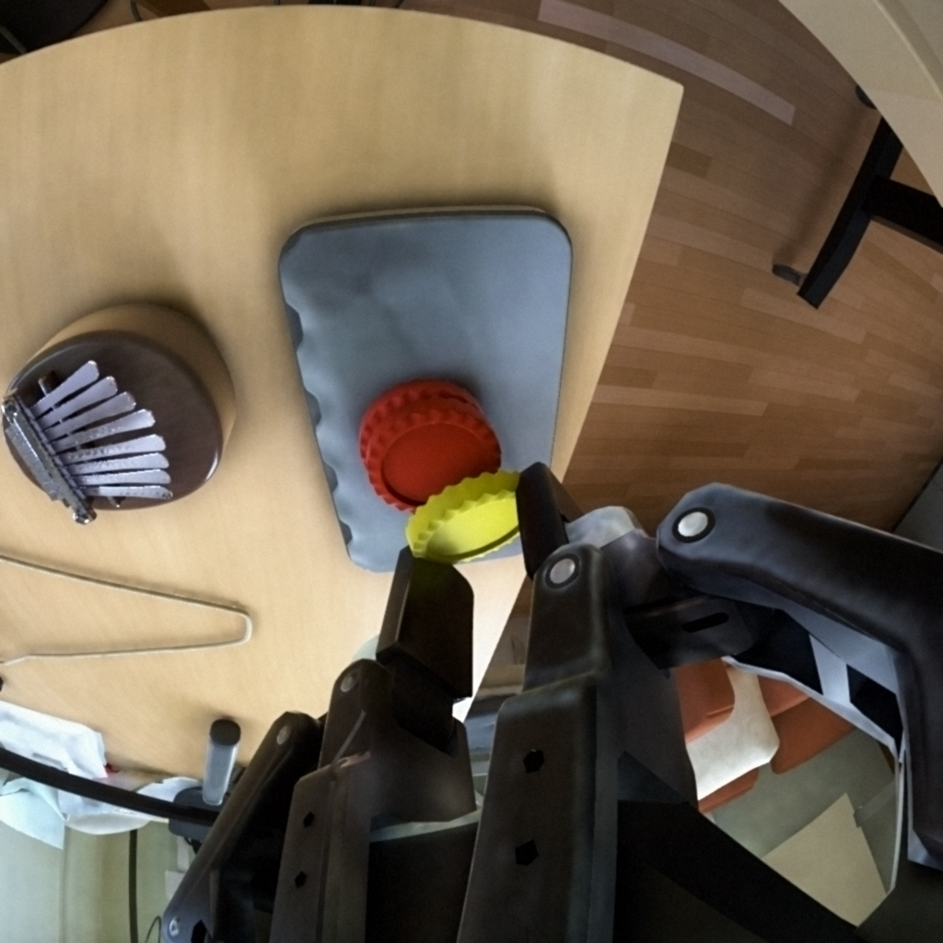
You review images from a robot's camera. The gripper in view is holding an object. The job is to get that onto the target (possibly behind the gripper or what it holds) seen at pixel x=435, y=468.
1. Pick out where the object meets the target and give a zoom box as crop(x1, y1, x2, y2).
crop(360, 330, 650, 620)
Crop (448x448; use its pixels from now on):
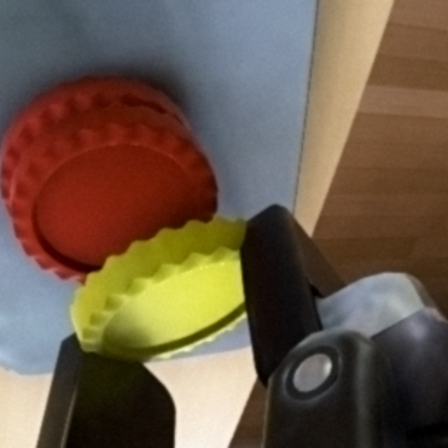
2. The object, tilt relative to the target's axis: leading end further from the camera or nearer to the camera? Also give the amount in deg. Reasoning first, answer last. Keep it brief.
Leading end at (170, 280)
10 mm back along its center line: (195, 336)
If it were straight, that would be at (183, 329)
The difference has a component of 12.9 px further from the camera
At about 4.37 px/mm, that's 12.9 / 4.37 = 3.0 mm
Its tail end leans asin(3.0 / 10) = 17° that way, so its leading end points nearer to the camera
Answer: 17 deg nearer
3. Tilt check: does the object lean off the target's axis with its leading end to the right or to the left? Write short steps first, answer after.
Leading end at (170, 280)
10 mm back along its center line: (195, 336)
If it were straight, that would be at (183, 329)
The difference has a component of 10.7 px to the right
At about 6.96 px/mm, that's 10.7 / 6.96 = 1.5 mm
Its tail end leans asin(1.5 / 10) = 9° that way, so its leading end points to the left
Answer: left
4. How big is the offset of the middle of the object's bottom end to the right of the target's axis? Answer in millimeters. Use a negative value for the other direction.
+5.7
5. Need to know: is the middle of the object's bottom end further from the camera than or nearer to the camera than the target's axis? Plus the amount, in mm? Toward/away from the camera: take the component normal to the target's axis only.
8.1 mm further
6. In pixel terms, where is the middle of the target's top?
(116, 214)
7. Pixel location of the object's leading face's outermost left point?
(71, 318)
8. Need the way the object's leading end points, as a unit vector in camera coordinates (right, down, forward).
[-0.36, -0.79, 0.50]
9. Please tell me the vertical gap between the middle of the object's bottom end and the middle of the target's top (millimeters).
8.2
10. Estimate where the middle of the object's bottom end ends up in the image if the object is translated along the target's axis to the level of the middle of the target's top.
(161, 243)
